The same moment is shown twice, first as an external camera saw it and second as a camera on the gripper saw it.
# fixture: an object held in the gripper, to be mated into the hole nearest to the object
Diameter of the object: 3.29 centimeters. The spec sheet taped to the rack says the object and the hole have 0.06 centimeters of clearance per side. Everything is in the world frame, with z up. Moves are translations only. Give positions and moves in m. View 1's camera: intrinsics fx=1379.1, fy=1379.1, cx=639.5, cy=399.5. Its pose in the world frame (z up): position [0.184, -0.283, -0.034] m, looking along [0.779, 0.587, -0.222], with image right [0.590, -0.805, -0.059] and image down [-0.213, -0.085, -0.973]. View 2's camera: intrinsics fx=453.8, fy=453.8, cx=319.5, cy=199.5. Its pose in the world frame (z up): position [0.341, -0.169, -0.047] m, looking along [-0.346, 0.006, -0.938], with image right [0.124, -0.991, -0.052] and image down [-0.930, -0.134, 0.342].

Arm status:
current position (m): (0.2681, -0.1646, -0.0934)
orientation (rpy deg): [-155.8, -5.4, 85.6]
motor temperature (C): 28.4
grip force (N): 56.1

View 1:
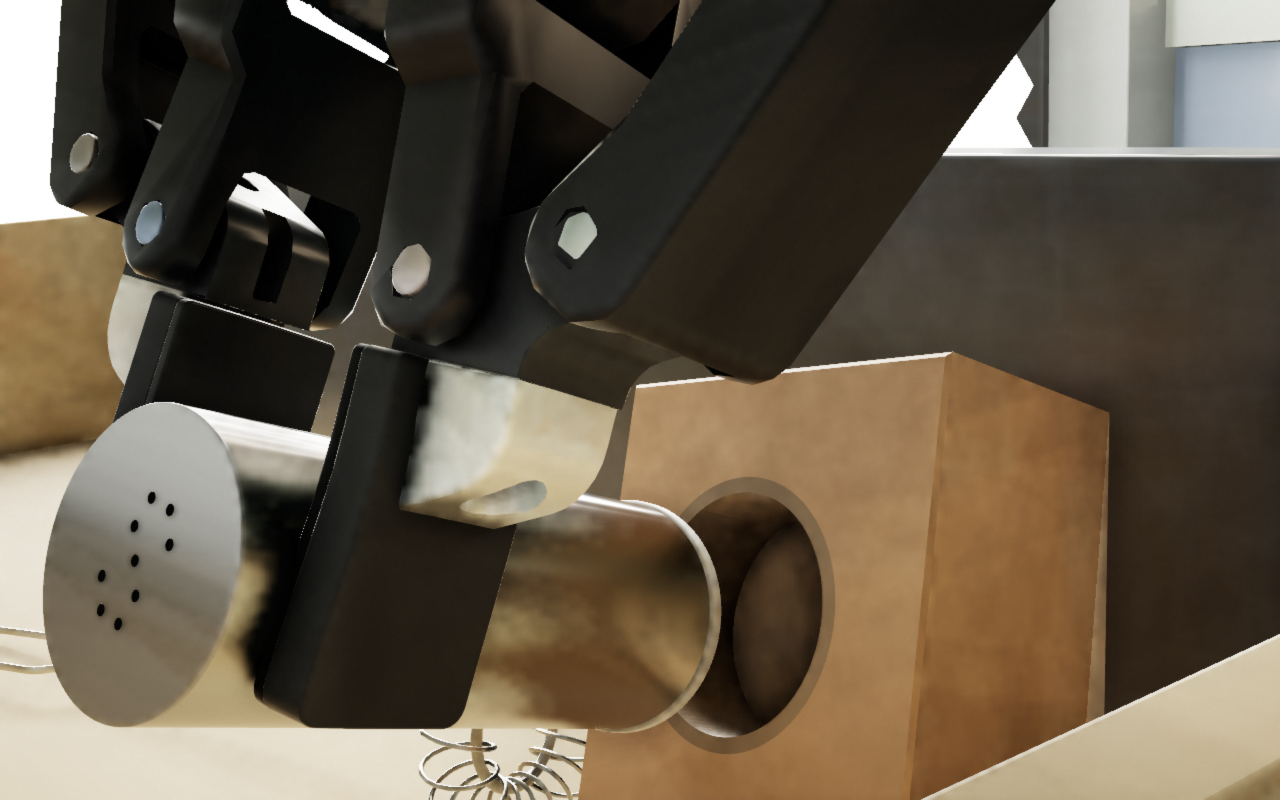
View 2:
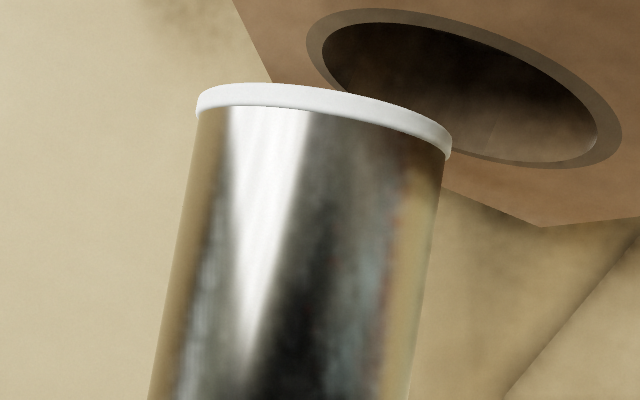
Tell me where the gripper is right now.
(0.2681, -0.1646, -0.0934)

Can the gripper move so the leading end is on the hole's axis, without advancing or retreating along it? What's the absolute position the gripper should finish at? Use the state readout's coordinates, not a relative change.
(0.2662, -0.1772, -0.0888)
